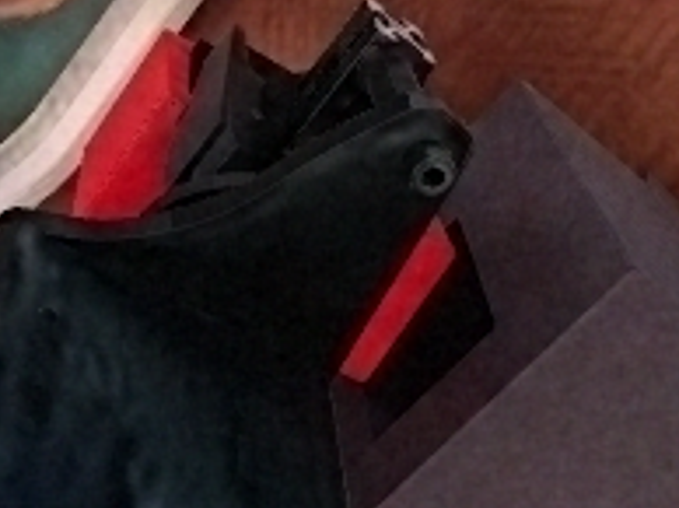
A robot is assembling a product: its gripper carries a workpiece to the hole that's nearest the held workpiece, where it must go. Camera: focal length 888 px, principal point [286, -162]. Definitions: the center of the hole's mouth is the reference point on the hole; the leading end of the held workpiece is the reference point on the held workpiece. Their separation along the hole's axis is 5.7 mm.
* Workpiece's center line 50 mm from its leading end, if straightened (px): [188, 113]
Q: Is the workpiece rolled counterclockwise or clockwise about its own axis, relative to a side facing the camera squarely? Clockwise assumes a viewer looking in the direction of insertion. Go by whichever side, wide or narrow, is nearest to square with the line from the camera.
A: Clockwise
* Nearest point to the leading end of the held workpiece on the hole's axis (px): [395, 304]
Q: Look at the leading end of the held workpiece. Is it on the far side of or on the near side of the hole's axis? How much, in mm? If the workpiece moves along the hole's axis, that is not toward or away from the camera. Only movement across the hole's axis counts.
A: Far side, 7.0 mm
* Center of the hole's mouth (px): [418, 321]
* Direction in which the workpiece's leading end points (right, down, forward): [0.82, 0.53, 0.21]
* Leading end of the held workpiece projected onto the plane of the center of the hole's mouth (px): [413, 286]
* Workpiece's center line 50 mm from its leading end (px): [167, 148]
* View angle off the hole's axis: 57.0 degrees
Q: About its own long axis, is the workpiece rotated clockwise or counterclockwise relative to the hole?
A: Counterclockwise
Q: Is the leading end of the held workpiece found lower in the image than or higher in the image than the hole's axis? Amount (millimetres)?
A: Higher, 4.4 mm
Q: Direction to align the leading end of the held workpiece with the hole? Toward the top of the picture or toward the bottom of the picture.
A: Down
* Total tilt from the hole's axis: 7.9 degrees
